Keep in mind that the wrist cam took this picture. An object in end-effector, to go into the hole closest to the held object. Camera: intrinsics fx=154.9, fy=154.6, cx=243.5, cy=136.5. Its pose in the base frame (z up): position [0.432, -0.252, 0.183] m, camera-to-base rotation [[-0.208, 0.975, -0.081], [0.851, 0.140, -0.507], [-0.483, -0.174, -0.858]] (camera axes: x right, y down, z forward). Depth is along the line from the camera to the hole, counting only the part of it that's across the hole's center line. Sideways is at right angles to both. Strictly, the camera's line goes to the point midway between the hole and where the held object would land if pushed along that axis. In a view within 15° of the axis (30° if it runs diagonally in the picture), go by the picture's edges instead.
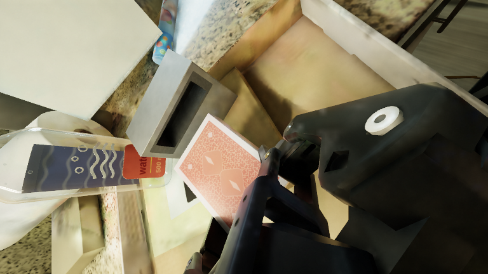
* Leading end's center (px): x=196, y=142
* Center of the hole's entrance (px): x=181, y=117
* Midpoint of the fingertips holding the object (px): x=246, y=184
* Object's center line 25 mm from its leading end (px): x=212, y=157
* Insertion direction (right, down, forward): [-0.69, -0.52, 0.50]
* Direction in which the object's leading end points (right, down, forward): [-0.72, -0.55, 0.43]
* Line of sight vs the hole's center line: 39°
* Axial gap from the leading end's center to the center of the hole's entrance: 18.1 mm
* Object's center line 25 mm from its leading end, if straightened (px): x=211, y=156
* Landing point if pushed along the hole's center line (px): x=187, y=133
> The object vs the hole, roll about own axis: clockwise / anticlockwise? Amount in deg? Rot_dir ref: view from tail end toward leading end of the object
2° clockwise
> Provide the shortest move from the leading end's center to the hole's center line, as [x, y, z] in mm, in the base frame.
[-13.6, 6.0, 15.6]
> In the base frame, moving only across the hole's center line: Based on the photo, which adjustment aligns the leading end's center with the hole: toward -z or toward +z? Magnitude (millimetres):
15.6 mm +z
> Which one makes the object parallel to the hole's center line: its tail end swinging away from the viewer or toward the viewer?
Toward
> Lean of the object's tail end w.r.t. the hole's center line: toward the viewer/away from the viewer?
Away
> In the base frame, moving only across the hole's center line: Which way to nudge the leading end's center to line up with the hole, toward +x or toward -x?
-x
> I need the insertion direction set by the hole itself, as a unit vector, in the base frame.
[-0.41, -0.91, 0.00]
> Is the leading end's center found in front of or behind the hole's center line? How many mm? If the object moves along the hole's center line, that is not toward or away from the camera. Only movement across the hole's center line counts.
20.2 mm behind
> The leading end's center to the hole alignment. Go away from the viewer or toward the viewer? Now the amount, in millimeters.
20.2 mm toward
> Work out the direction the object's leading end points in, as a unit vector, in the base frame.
[-0.42, -0.91, 0.07]
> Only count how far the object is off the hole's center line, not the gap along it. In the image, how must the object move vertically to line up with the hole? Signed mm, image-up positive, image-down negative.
+7.8 mm
